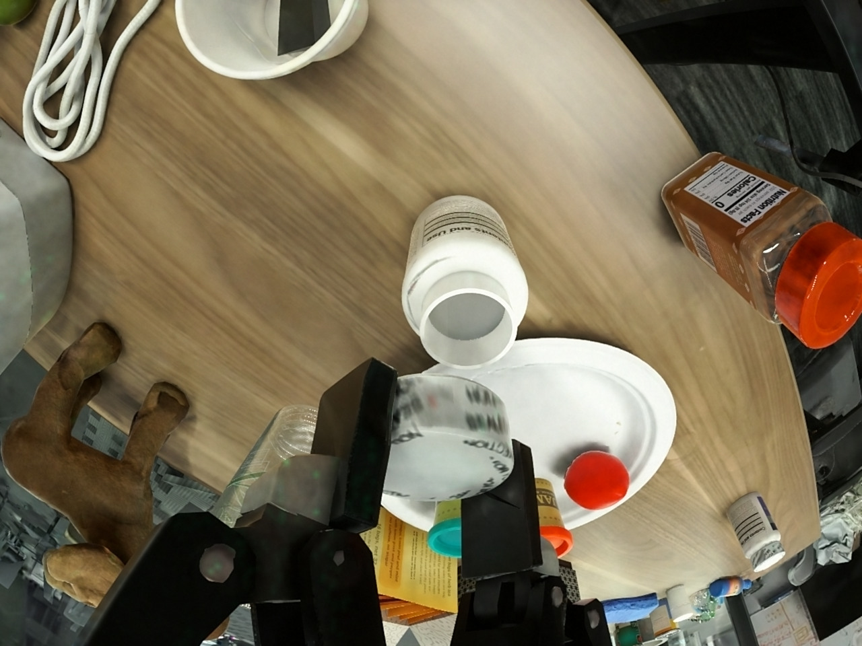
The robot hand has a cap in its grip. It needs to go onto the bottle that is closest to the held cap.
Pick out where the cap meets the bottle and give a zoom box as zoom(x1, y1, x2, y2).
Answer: zoom(200, 220, 540, 560)
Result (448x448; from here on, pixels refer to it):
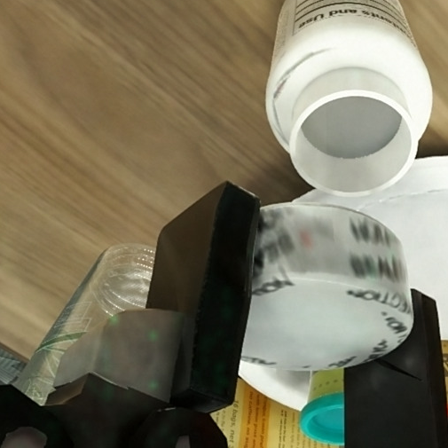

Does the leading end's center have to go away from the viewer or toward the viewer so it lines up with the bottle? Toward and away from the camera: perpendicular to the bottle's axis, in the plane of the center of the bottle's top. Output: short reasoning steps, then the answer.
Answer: Leading end at [305, 259], bottle at [353, 147]
Gap along the axis ≈ 34.3 mm
Pushed straight on, it lands at [308, 159]
Its miss has a component of 10.4 px away from the viewer
Scale that way ≈ 3.39 px/mm
Offset = 10.4 / 3.39 = 3.1 mm
Answer: Toward

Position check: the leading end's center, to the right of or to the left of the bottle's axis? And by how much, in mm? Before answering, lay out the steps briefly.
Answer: Leading end at [305, 259], bottle at [353, 147]
Gap along the axis ≈ 34.3 mm
Pushed straight on, it lands at [308, 159]
Its miss has a component of 45.7 px to the left
Scale that way ≈ 4.1 px/mm
Offset = 45.7 / 4.1 = 11.1 mm
Answer: Left, 11.1 mm

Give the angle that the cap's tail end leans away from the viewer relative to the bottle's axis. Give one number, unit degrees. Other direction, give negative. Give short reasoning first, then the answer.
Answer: If it were straight, the cap would be seen about 45° from end-on
It's seen about 57° from end-on
Its tail end leans 57 - 45 = 12° away from the viewer, so its leading end points toward the viewer
Answer: 12

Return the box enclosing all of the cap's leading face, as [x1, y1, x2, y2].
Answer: [207, 197, 403, 305]

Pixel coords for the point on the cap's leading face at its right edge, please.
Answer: [404, 255]

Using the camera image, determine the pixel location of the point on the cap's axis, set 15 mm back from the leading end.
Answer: [304, 328]

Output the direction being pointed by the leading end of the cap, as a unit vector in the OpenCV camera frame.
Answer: [0.01, -0.70, 0.72]

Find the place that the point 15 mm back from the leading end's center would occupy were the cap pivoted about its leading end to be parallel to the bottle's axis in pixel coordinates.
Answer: [303, 319]
